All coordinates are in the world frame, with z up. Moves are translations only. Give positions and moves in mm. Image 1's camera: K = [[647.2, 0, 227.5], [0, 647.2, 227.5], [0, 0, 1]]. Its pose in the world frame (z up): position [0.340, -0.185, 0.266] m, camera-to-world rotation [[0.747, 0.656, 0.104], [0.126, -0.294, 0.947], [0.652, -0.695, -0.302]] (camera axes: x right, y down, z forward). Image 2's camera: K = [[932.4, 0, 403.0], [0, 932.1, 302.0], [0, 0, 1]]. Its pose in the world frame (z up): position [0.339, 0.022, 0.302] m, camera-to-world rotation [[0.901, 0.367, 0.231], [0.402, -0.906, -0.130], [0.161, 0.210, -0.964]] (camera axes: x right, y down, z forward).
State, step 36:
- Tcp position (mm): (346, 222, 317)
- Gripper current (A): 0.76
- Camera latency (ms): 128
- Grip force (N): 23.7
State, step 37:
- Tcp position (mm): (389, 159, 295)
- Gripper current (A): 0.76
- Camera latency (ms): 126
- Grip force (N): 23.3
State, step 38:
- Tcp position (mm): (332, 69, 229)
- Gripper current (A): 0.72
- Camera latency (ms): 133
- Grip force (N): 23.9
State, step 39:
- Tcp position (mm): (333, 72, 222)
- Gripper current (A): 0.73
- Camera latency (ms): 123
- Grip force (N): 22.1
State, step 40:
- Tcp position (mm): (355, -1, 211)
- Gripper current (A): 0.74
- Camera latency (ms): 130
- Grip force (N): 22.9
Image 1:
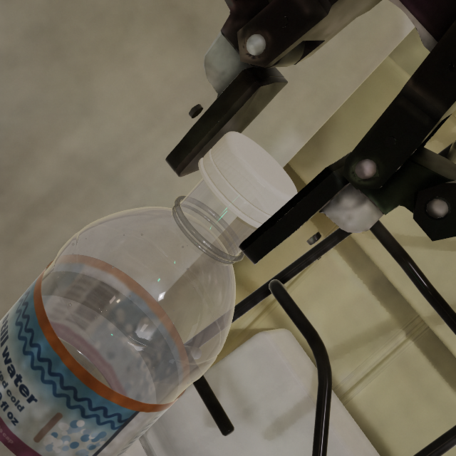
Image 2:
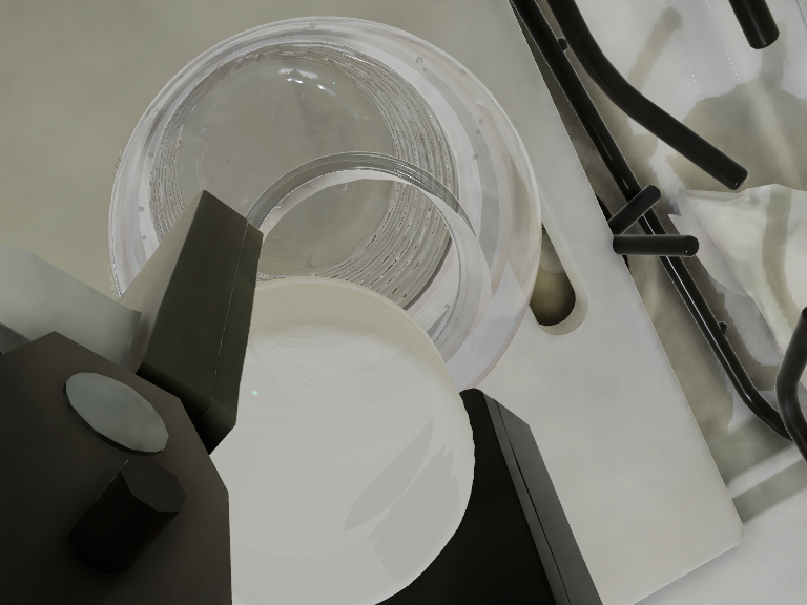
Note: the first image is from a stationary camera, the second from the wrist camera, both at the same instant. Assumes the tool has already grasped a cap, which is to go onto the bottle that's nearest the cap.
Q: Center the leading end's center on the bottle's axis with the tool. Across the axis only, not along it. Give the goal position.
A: (357, 11, 211)

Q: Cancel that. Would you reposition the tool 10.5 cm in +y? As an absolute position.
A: (355, 104, 211)
